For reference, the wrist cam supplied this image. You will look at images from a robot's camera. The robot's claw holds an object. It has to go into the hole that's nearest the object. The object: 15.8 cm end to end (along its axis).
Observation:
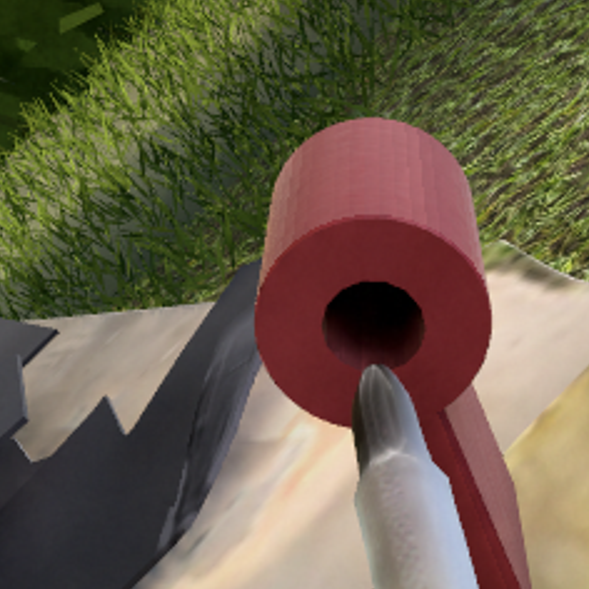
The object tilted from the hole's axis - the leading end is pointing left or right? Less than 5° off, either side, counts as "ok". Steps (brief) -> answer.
Leading end at x=375, y=374
30 mm back along its center line: x=412, y=535
If it were straight, that would be at x=377, y=511
The difference has a component of 35.1 px right
At about 10.0 px/mm, that's 35.1 / 10.0 = 3.5 mm
Its tail end leans asin(3.5 / 30) = 7° that way, so its leading end points left
Answer: Left

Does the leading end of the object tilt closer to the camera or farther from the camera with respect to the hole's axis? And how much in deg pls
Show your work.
If it were straight, the object would be seen about 27° from end-on
It's seen about 34° from end-on
Its tail end leans 34 - 27 = 7° farther from the camera, so its leading end points closer to the camera
Answer: 7° closer

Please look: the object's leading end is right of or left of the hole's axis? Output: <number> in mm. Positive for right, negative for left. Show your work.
Leading end at x=375, y=374, hole at x=373, y=327
Gap along the axis ≈ 7.5 mm
Pushed straight in, it lands at x=375, y=346
Its miss has a component of 2.0 px right
Scale that way ≈ 8.31 px/mm
Offset = 2.0 / 8.31 = 0.2 mm
Answer: 0.2

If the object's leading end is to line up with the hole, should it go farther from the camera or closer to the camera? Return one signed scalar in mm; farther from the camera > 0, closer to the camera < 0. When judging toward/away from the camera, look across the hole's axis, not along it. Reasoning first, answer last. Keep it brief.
Leading end at x=375, y=374, hole at x=373, y=327
Gap along the axis ≈ 7.5 mm
Pushed straight in, it lands at x=375, y=346
Its miss has a component of 19.2 px farther from the camera
Scale that way ≈ 7.5 px/mm
Offset = 19.2 / 7.5 = 2.6 mm
Answer: -2.6
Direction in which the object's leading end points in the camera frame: [-0.15, -0.50, 0.85]
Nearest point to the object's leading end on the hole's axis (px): x=373, y=355
